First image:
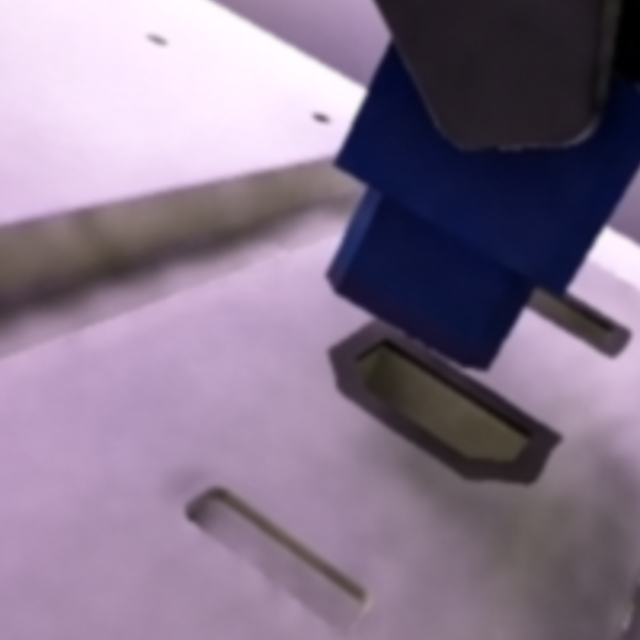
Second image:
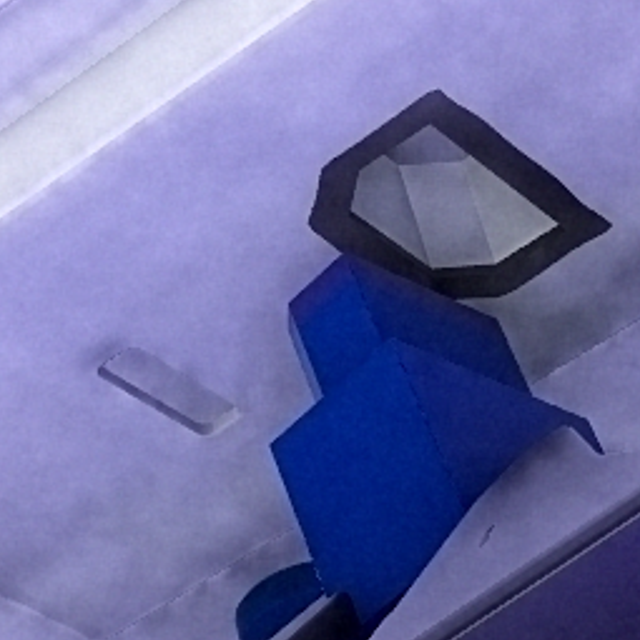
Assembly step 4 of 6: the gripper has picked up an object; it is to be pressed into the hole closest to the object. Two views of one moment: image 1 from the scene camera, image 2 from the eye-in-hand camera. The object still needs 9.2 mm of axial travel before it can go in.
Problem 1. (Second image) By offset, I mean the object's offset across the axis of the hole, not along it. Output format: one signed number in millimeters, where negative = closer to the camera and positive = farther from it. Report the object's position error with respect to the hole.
-2.1

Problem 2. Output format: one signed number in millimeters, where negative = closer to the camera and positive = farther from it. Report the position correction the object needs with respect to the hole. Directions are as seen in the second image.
2.1

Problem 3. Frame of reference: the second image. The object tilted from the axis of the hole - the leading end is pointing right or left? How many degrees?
5° left

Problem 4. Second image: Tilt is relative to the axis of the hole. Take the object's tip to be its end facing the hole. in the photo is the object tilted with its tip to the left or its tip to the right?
left

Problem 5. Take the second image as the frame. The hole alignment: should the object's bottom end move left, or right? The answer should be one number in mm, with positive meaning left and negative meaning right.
-6.7

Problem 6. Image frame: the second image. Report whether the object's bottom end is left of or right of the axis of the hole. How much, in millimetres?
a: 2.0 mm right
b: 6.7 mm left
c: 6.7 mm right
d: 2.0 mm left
b

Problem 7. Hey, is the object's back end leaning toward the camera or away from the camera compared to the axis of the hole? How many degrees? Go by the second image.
1° toward
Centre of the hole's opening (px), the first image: (440, 403)
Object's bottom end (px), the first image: (412, 317)
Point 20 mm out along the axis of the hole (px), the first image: (527, 229)
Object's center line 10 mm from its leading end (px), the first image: (462, 221)
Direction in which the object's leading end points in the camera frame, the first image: [-0.46, 0.83, 0.33]
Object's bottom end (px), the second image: (385, 320)
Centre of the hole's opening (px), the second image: (448, 213)
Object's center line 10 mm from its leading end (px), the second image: (430, 427)
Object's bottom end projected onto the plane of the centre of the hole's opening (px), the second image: (356, 223)
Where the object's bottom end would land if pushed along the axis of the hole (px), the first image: (375, 397)
